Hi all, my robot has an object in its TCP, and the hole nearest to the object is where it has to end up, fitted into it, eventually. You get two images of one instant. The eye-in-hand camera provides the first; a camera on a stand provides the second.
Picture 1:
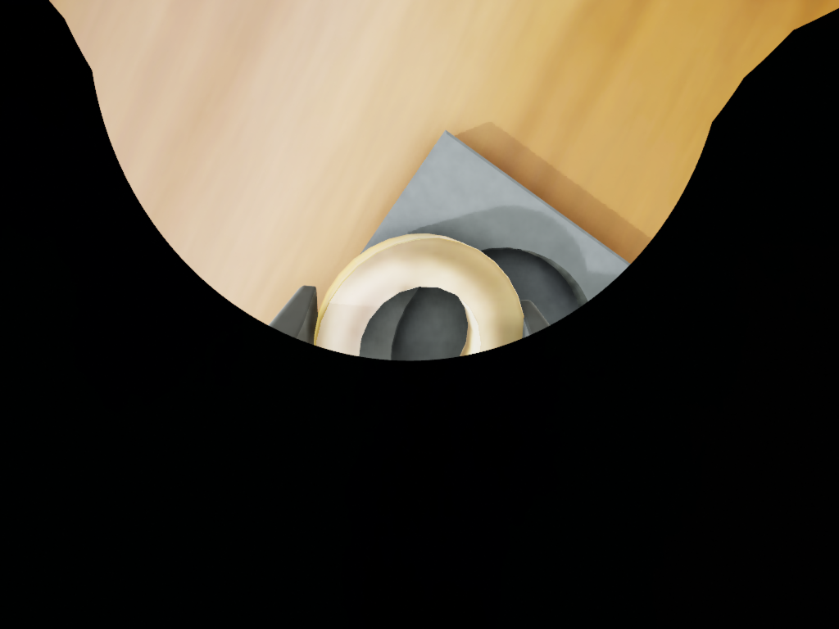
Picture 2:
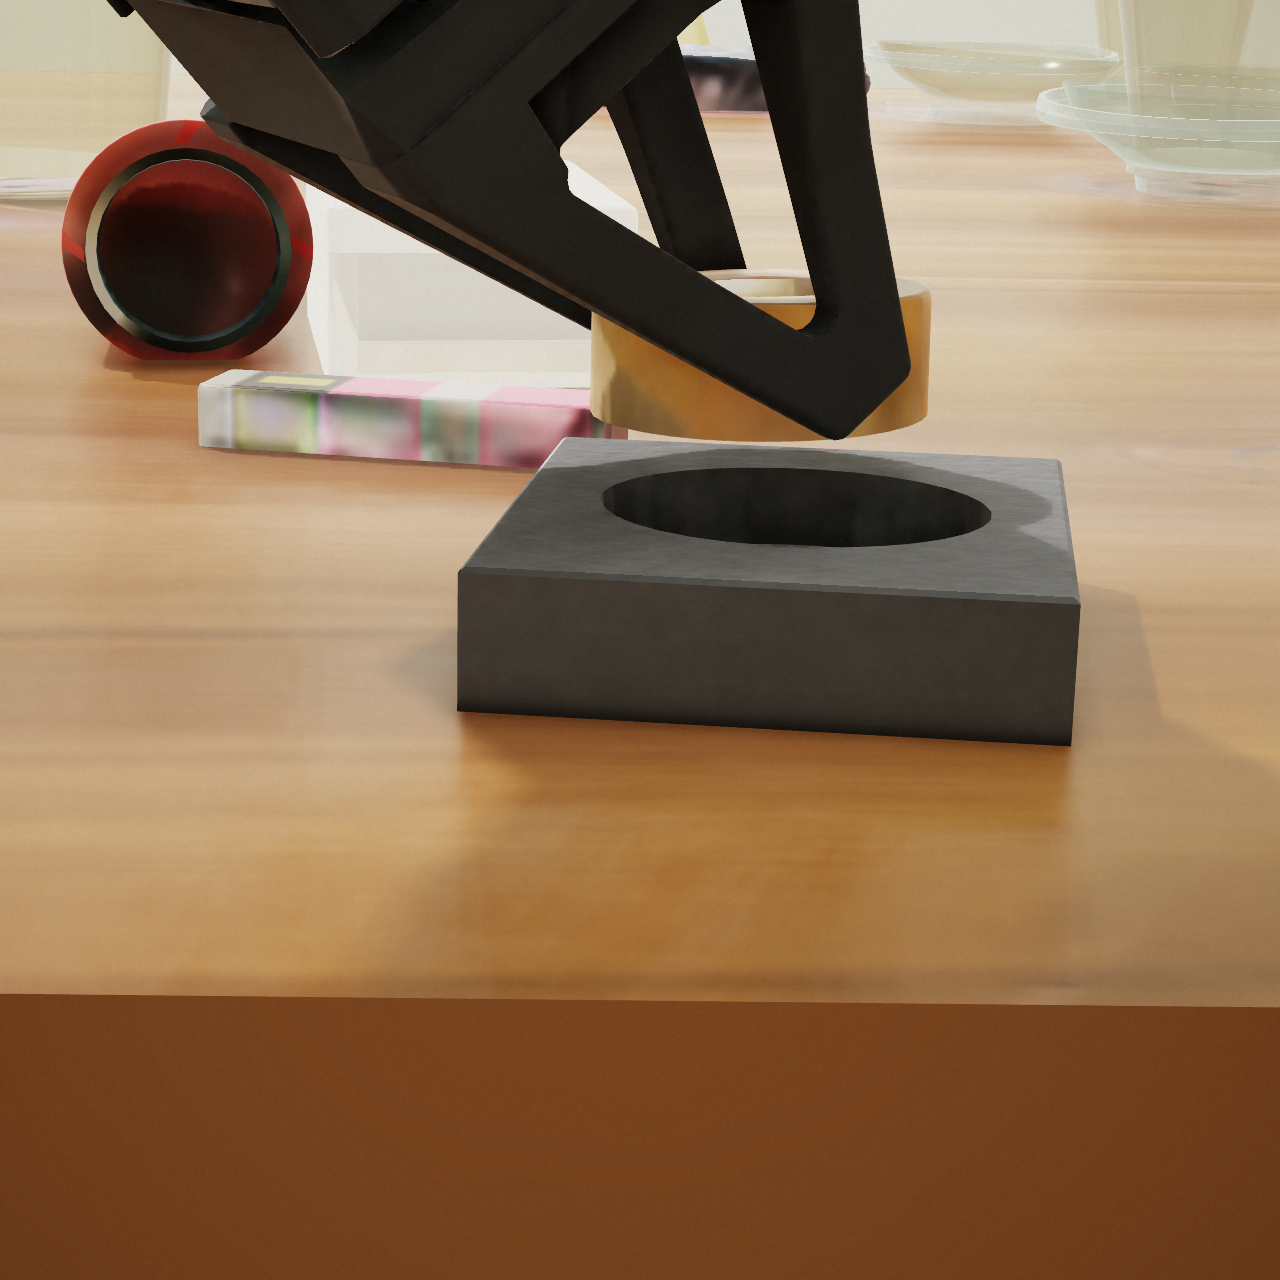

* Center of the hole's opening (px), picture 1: (493, 351)
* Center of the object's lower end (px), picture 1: (410, 333)
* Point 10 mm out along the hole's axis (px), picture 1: (499, 358)
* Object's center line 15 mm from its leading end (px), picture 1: (411, 346)
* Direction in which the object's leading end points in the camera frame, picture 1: [-0.03, -0.15, 0.99]
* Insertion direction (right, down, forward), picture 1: [-0.03, -0.12, 0.99]
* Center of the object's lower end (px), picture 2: (758, 411)
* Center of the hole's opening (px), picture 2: (794, 504)
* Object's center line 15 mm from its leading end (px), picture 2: (758, 303)
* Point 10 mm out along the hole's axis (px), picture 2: (797, 430)
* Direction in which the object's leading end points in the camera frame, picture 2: [0.01, 0.96, 0.28]
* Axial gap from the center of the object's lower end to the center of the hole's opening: 8.6 mm
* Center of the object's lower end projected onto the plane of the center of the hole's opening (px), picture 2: (755, 472)
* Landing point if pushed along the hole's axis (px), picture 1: (410, 328)

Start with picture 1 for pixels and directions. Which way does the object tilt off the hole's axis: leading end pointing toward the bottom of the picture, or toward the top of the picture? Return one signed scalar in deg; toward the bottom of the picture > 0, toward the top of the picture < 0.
-1.8

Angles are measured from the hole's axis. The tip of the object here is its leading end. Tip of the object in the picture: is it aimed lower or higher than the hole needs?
higher

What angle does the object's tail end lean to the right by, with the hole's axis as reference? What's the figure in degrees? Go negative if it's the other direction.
-0.4

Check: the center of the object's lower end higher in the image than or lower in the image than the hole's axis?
Higher

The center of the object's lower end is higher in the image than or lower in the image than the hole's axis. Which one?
Higher
